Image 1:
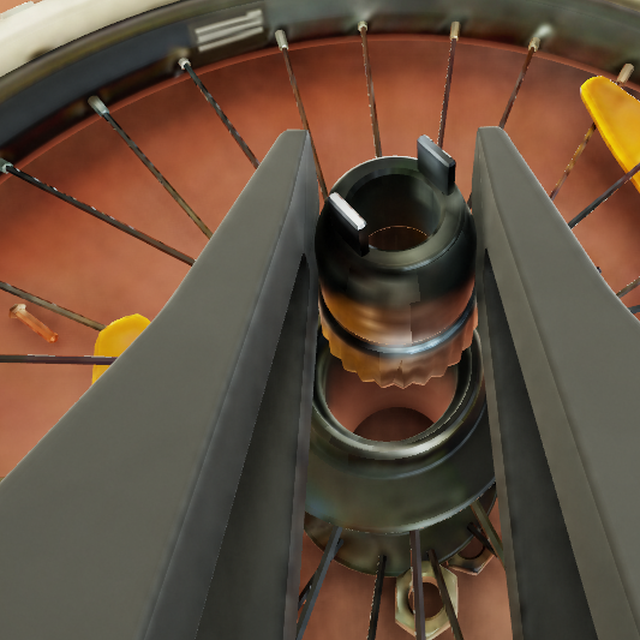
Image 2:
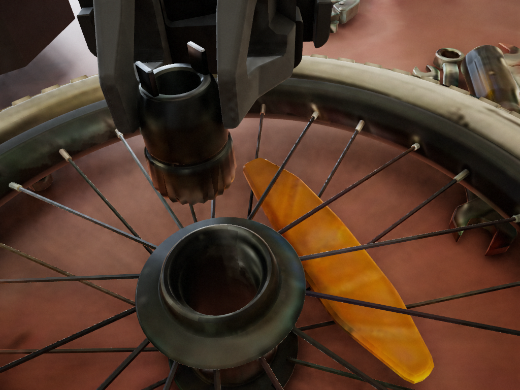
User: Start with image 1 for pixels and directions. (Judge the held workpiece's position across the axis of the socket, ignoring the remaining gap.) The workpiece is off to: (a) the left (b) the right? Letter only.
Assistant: b
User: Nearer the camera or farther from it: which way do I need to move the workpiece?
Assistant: Farther from it.
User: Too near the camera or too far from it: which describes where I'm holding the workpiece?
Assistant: Too near the camera.
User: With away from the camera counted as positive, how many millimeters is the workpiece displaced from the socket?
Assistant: -9 mm
